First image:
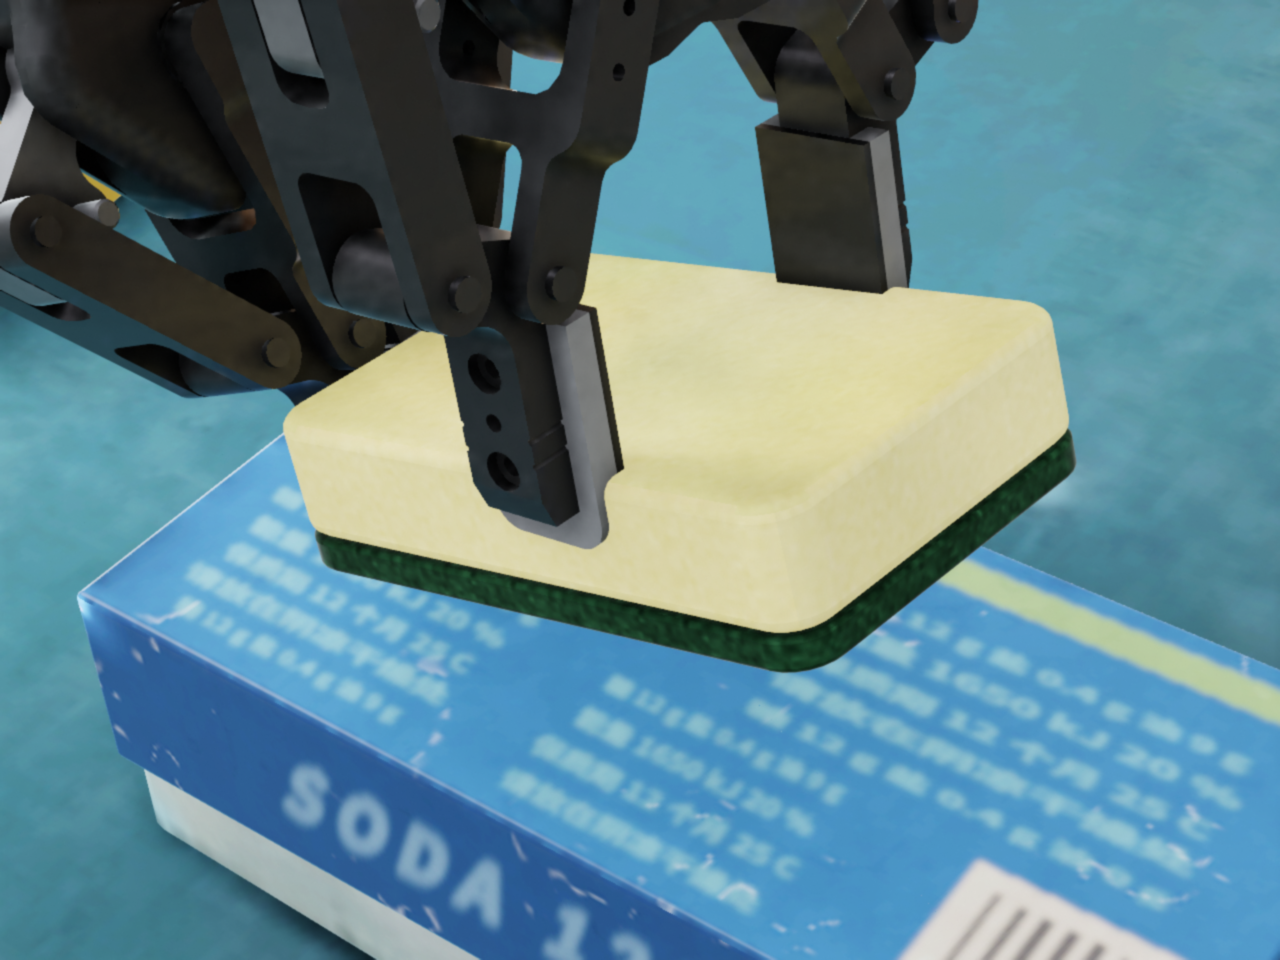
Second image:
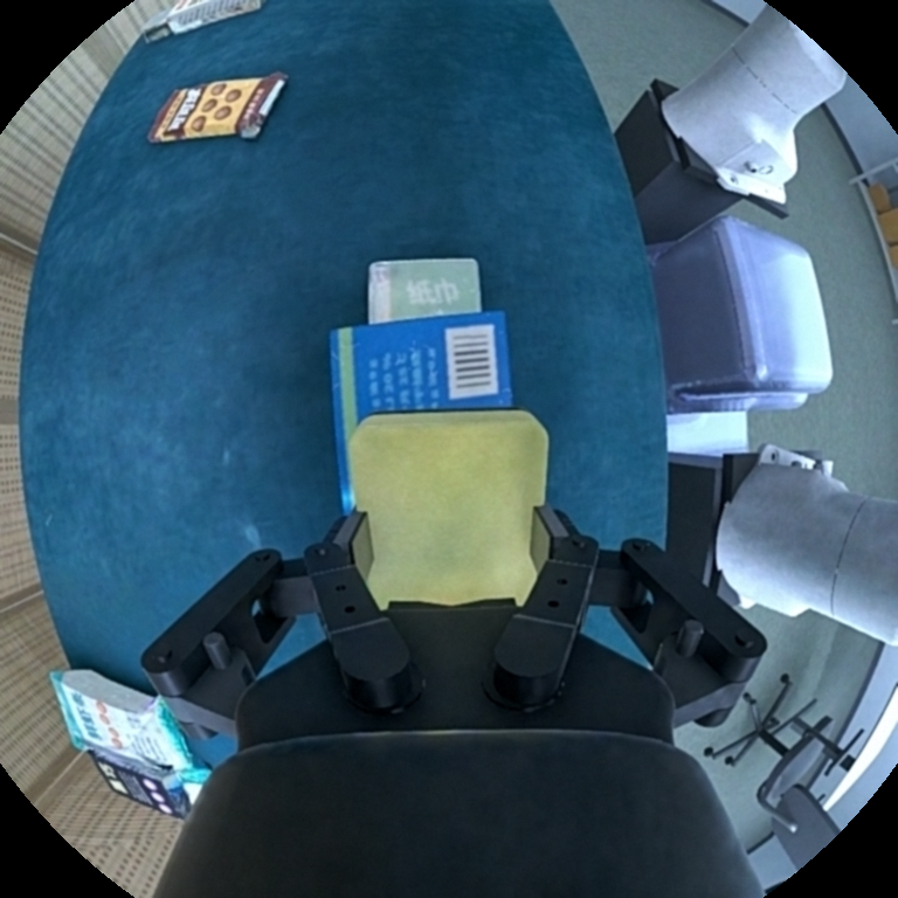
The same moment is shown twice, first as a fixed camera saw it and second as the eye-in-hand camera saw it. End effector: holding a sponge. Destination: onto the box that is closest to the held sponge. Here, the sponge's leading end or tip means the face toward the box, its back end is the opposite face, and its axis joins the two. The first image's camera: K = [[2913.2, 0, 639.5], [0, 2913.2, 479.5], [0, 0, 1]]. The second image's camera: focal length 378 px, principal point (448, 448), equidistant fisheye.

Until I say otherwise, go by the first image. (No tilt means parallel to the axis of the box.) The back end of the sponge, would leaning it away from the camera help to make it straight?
No
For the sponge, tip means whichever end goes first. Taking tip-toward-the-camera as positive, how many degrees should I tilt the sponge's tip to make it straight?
-14.4 degrees
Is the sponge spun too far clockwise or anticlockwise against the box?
clockwise
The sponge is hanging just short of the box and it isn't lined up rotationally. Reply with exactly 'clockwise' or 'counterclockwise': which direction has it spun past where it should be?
clockwise
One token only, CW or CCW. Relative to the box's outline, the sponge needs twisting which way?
CCW
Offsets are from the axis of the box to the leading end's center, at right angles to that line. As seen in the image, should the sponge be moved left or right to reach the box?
Right
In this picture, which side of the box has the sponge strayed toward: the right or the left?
It has strayed toward the left.
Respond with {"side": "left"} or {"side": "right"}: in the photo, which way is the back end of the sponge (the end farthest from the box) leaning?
{"side": "left"}
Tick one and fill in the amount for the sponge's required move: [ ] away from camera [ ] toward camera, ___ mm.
Away from camera, 5.0 mm
